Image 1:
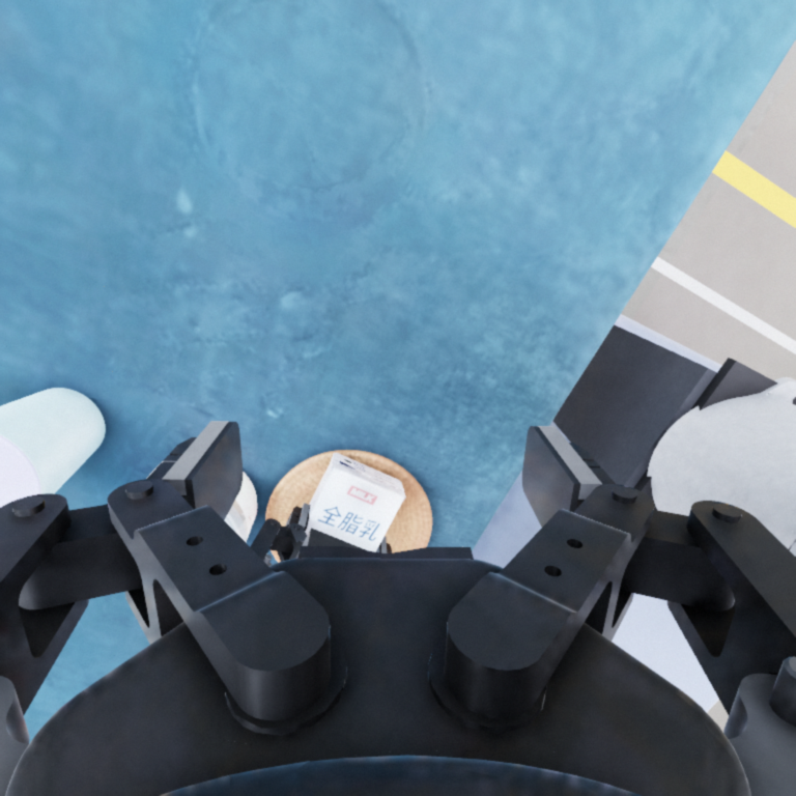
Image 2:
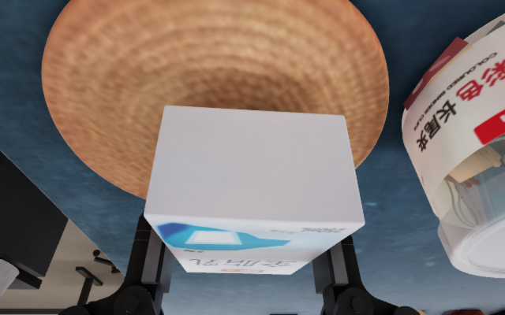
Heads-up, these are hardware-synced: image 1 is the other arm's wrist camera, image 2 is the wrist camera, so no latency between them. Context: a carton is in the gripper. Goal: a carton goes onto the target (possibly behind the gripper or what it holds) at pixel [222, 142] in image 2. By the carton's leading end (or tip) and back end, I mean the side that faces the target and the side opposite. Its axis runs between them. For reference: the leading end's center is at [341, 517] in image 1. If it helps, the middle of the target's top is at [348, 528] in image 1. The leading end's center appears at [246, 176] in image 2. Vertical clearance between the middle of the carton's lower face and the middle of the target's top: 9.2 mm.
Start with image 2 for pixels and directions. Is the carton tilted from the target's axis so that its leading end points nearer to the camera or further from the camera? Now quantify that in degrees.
nearer, 8°

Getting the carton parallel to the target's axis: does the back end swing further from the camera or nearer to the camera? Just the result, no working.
nearer

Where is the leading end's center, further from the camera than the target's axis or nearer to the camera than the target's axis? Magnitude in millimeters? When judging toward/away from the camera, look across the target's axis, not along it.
further, 14.7 mm
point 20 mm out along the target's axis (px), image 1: [347, 542]
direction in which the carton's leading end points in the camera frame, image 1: [-0.10, -0.22, 0.97]
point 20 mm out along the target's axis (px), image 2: [219, 176]
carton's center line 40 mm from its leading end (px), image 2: [245, 258]
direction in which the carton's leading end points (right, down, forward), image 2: [0.00, -0.87, 0.50]
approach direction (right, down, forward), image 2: [-0.01, -0.79, 0.61]
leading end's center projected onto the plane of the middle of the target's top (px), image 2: [246, 161]
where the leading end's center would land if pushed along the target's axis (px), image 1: [342, 511]

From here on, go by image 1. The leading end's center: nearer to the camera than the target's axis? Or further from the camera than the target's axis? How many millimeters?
nearer, 17.9 mm

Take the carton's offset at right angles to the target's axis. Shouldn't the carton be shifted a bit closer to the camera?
No

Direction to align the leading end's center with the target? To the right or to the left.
right

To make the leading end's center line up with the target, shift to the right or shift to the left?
right
